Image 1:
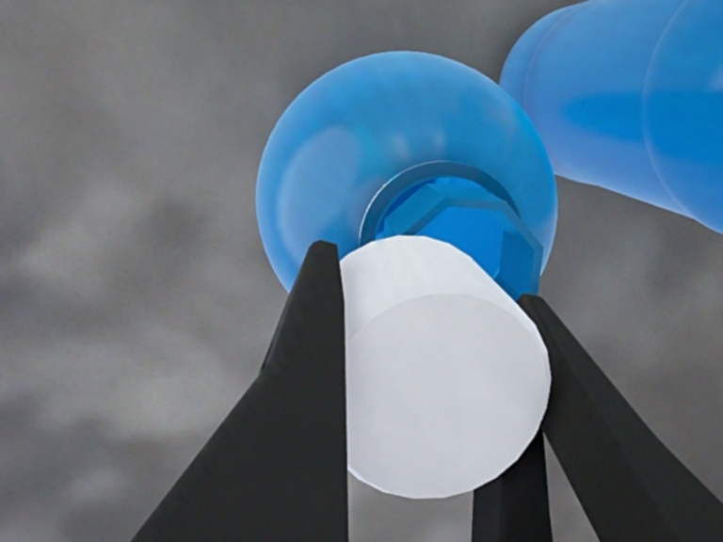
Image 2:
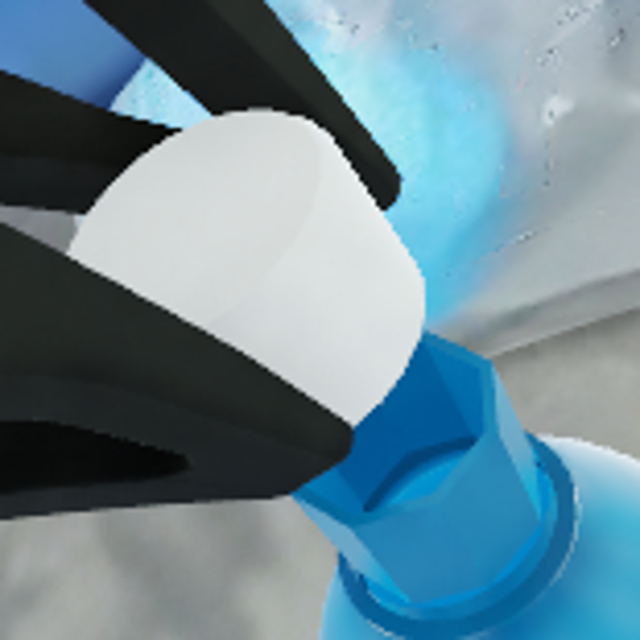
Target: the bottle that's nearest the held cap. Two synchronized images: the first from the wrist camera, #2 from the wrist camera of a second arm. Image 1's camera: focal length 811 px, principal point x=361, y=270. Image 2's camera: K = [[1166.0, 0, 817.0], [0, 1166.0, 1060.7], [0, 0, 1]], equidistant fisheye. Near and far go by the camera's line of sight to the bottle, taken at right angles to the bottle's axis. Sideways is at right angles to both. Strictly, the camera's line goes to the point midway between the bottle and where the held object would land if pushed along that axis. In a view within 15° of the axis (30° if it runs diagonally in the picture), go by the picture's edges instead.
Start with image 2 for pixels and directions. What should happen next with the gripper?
Tilt the held cap's back end 5.2° right and 2.2° away from the camera, pivoting on its leading end. Shift the held cap 3.7 mm right and 13.1 mm toward the camera. Then push it straight on.
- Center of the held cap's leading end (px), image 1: x=403, y=332
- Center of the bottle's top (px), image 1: x=468, y=272
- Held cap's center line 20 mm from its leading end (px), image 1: x=432, y=386
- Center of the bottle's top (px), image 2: x=389, y=424
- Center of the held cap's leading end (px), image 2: x=293, y=342
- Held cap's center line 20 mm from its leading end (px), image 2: x=202, y=247
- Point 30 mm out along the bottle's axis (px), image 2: x=281, y=254
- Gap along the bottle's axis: 6.5 mm
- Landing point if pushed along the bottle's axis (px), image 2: x=314, y=373
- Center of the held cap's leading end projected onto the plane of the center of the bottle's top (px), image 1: x=398, y=320
